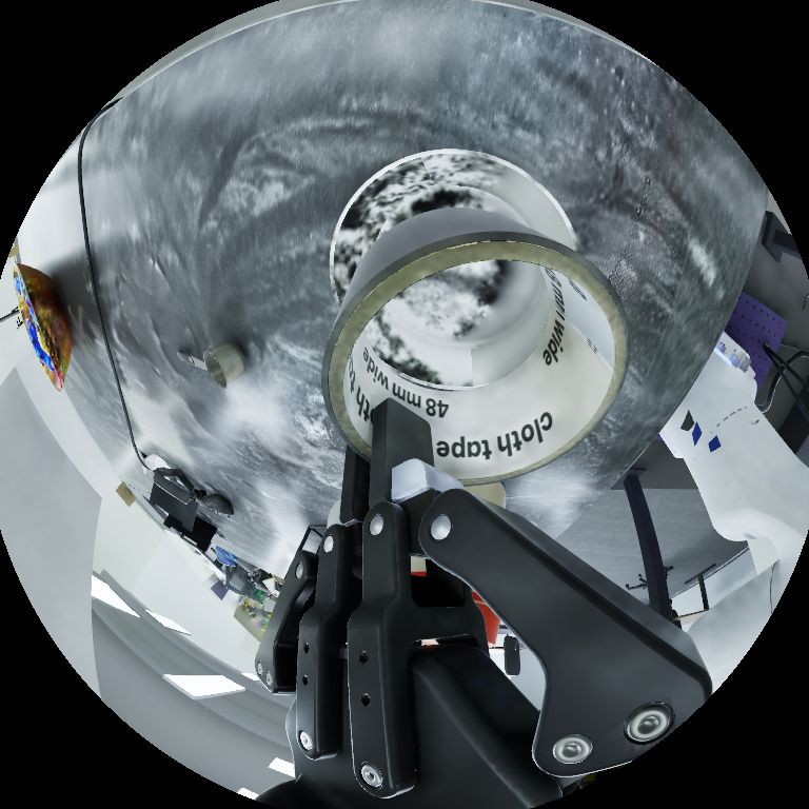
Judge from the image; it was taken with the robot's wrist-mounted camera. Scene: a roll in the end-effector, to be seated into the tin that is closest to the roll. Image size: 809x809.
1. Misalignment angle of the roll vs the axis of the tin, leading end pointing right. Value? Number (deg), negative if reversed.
-14
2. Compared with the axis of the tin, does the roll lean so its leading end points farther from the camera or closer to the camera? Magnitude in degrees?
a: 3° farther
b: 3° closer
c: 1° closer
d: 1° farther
b
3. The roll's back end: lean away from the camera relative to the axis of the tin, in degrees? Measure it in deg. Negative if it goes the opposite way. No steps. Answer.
3
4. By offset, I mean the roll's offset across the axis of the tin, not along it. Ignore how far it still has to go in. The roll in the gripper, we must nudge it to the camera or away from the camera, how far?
To the camera, 9.7 mm.
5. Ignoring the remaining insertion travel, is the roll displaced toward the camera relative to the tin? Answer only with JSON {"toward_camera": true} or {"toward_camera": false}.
{"toward_camera": false}
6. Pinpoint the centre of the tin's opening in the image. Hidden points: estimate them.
(452, 279)
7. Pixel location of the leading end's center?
(459, 317)
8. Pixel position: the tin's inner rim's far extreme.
(429, 382)
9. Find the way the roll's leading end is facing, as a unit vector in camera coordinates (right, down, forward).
[-0.01, -0.68, 0.73]
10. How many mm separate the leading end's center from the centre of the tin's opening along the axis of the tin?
Unclear when looking along the axis: about 18 to 32 mm. A look from the side would settle it.
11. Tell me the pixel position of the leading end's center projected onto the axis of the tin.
(448, 290)
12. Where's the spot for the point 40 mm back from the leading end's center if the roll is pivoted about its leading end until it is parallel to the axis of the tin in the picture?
(451, 367)
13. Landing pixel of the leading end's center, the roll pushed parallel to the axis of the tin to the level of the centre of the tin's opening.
(461, 302)
